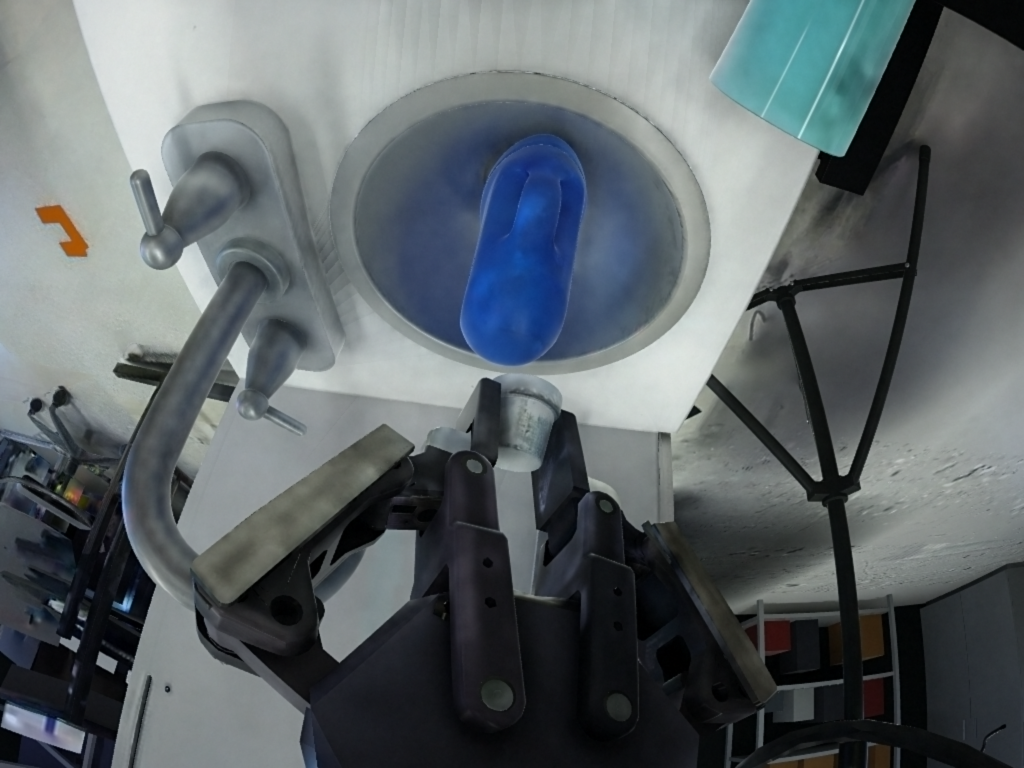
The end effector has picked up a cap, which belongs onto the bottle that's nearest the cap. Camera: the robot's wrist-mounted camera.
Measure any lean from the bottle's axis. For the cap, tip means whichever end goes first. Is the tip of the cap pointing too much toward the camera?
Yes

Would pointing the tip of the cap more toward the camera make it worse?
Yes

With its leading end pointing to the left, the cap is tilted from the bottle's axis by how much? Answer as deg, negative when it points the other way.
-4

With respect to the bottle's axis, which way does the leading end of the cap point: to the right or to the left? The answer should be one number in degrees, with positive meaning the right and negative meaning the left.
4

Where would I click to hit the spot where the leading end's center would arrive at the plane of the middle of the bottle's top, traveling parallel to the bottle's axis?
(531, 349)

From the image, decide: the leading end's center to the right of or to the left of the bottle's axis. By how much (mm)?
Right, 8 mm

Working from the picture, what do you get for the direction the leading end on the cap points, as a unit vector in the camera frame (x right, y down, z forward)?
[0.19, -0.83, 0.53]

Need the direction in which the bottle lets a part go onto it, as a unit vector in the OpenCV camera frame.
[0.12, -0.80, 0.59]

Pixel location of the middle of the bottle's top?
(508, 346)

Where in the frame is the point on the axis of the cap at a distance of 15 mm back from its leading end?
(516, 433)

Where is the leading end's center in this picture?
(525, 394)

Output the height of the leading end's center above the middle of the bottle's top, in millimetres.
20 mm

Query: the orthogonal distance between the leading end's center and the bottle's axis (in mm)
8 mm
